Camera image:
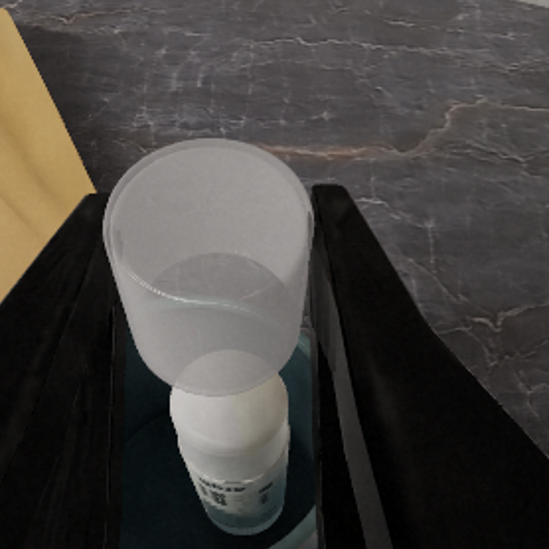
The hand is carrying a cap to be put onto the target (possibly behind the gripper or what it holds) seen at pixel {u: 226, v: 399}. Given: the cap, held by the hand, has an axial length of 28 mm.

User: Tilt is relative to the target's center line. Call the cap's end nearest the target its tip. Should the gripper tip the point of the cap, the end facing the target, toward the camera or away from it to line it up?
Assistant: Toward the camera
